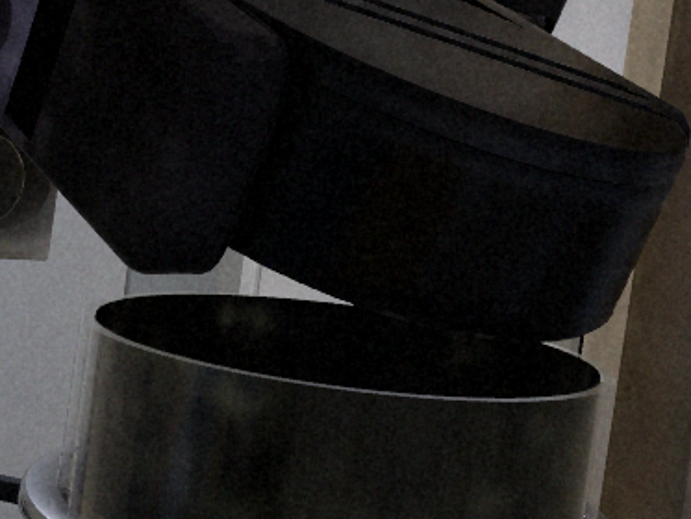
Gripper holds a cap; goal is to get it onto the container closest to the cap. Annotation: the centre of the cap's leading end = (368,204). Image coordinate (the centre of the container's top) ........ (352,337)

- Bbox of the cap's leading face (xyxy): [107, 92, 612, 345]
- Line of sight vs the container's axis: 81°
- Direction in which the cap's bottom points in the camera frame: [-0.37, 0.88, 0.30]
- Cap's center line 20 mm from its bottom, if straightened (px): (394,15)
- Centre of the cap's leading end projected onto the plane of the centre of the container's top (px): (353,319)

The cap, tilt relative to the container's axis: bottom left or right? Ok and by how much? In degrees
Left, 13°

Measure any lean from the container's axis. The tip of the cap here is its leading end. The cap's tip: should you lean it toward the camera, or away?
toward

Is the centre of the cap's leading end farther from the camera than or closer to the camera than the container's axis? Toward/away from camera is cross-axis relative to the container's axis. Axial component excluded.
Farther
